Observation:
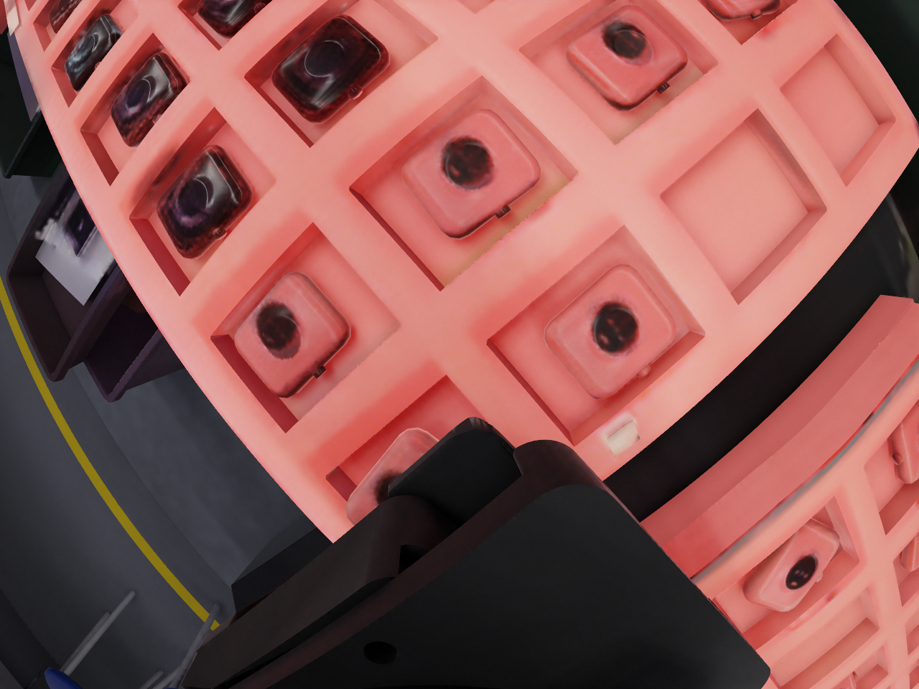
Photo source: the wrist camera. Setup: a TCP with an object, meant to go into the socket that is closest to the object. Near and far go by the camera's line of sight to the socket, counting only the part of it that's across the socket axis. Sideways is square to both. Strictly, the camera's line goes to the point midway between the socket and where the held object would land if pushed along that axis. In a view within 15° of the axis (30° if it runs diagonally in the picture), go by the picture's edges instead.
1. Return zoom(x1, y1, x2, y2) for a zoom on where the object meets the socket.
zoom(210, 290, 570, 650)
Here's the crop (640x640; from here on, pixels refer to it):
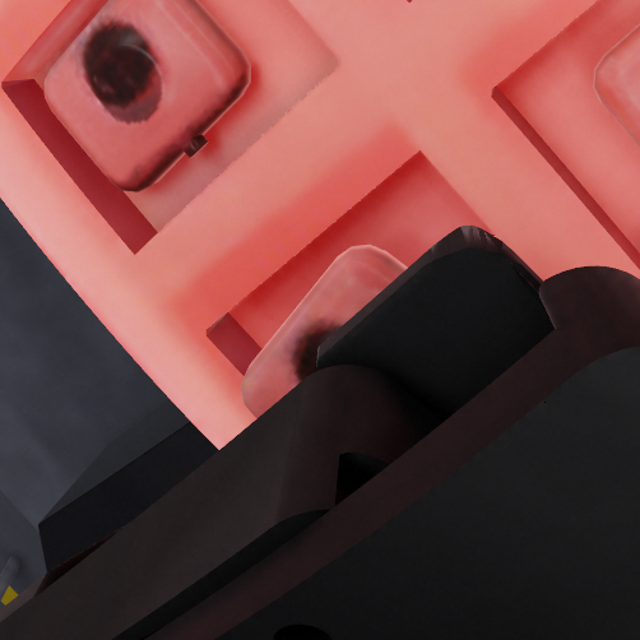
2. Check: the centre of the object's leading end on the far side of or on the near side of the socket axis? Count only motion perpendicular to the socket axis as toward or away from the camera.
Far side
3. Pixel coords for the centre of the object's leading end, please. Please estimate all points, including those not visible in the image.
(366, 363)
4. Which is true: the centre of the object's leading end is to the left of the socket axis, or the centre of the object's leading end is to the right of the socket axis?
Left
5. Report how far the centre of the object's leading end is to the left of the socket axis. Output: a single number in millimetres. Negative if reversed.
1.4
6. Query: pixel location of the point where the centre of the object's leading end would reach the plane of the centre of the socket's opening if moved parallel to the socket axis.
(373, 344)
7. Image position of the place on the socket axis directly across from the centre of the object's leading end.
(377, 354)
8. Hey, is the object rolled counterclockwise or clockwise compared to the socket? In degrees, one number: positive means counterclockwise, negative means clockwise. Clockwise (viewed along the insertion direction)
10
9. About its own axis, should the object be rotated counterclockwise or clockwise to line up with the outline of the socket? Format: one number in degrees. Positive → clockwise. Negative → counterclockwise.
10
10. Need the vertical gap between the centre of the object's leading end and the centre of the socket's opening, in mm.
8.7
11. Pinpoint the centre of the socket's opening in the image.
(384, 335)
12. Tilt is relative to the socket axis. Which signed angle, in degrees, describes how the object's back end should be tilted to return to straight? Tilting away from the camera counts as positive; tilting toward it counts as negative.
+5°
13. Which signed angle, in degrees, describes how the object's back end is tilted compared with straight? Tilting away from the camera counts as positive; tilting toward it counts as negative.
-5°
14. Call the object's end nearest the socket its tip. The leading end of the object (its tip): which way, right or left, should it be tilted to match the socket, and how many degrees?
Right, 4°
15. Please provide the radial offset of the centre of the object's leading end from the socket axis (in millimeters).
3.1
